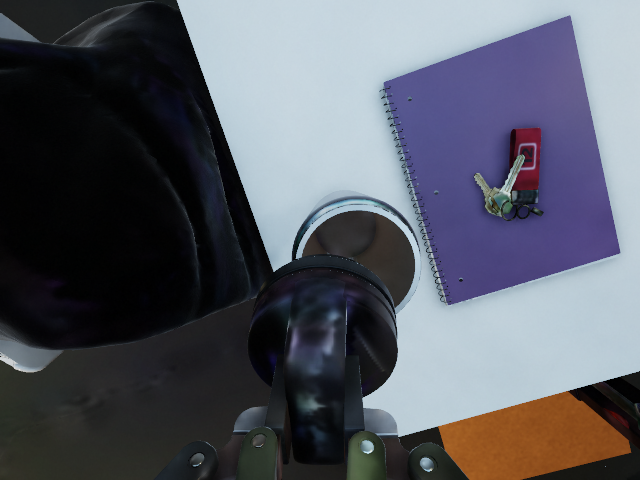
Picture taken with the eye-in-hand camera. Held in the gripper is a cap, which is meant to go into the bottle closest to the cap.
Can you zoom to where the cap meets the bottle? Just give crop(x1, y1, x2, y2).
crop(140, 150, 470, 480)
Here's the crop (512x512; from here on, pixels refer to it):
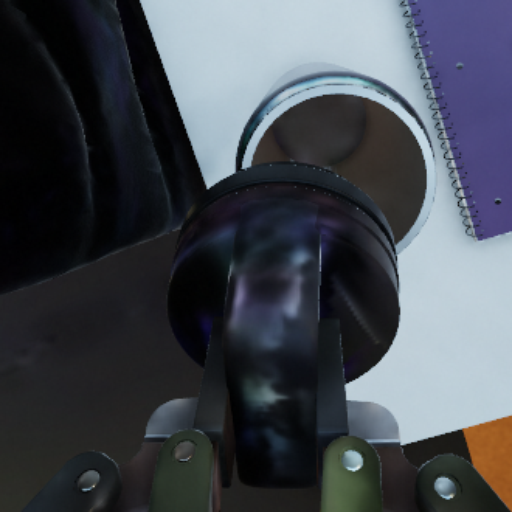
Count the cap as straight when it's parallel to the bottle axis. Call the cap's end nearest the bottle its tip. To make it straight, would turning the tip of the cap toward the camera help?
No
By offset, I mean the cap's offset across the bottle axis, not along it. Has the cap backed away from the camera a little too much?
Yes
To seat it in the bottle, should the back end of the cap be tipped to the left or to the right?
right
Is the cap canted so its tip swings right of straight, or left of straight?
Right
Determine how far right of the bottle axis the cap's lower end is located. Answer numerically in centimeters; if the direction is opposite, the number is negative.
-2.15
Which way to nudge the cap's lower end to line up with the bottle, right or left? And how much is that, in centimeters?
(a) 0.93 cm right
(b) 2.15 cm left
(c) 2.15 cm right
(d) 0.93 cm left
c
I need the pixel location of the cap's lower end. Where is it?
(287, 241)
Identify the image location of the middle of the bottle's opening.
(337, 182)
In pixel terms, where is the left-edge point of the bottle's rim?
(248, 190)
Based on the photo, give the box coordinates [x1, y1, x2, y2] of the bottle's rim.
[249, 93, 426, 266]
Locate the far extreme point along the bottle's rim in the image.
(345, 266)
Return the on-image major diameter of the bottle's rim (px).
179
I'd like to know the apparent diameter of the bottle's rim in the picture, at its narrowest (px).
172
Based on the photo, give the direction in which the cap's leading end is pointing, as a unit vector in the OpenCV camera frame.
[0.06, -0.48, 0.88]
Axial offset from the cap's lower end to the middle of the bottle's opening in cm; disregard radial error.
Hard to tell from nearly end-on: roughly 0.50 to 2.80 cm. A look from the side would settle it.
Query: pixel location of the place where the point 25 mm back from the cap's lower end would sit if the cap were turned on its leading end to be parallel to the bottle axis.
(285, 267)
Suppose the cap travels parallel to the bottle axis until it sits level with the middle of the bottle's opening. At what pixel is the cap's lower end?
(287, 227)
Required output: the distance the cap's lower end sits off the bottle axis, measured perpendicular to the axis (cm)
2.71
